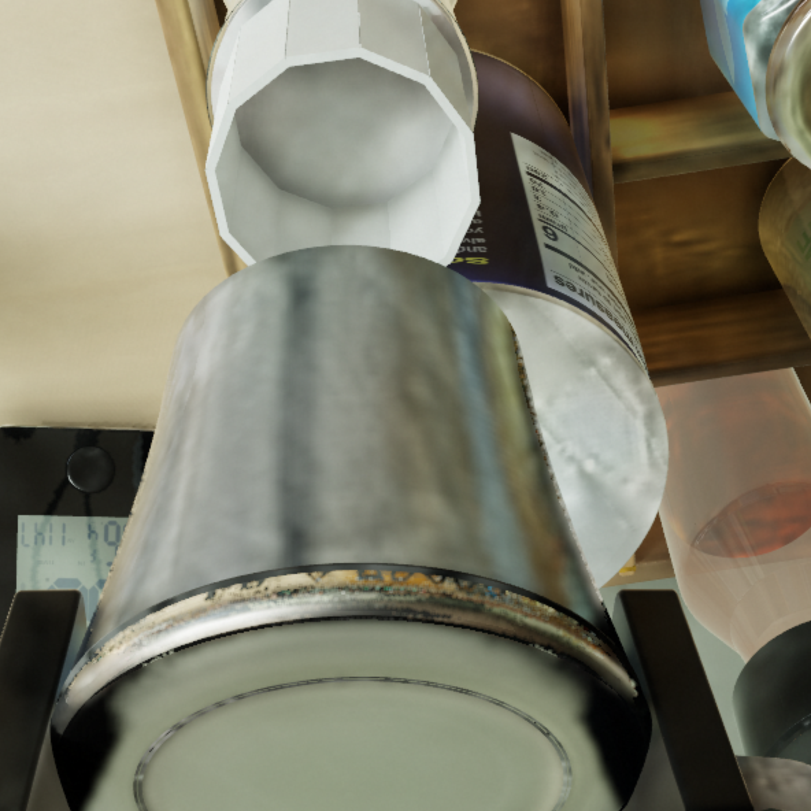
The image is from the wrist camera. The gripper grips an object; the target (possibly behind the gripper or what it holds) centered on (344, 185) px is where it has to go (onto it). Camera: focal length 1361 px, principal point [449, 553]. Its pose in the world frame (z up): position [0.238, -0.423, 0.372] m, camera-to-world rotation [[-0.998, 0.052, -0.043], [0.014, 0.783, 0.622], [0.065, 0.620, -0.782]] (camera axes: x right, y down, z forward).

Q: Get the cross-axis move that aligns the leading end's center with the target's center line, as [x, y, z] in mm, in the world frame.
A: [-0.3, -11.1, 0.0]

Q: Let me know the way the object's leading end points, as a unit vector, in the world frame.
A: [-0.01, -0.24, -0.97]

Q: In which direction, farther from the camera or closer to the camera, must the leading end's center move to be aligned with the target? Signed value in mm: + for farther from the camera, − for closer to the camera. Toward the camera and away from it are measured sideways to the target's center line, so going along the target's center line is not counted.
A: -11

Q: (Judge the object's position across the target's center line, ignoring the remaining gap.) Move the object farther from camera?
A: No

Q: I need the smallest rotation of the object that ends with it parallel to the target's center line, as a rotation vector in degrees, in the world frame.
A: [14, -1, 0]

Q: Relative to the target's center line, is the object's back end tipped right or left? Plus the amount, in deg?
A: 0°

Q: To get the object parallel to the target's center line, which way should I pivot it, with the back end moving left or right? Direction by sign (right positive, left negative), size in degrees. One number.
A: 0

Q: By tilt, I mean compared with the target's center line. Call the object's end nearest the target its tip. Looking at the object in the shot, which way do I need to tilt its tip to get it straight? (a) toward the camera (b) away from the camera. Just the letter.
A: b
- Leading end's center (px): [348, 383]
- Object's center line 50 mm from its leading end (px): [353, 699]
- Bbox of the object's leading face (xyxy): [169, 244, 524, 496]
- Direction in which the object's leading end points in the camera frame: [-0.06, -0.79, 0.61]
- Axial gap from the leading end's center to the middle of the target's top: 39 mm
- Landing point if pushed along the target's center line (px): [347, 252]
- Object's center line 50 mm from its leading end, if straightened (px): [352, 629]
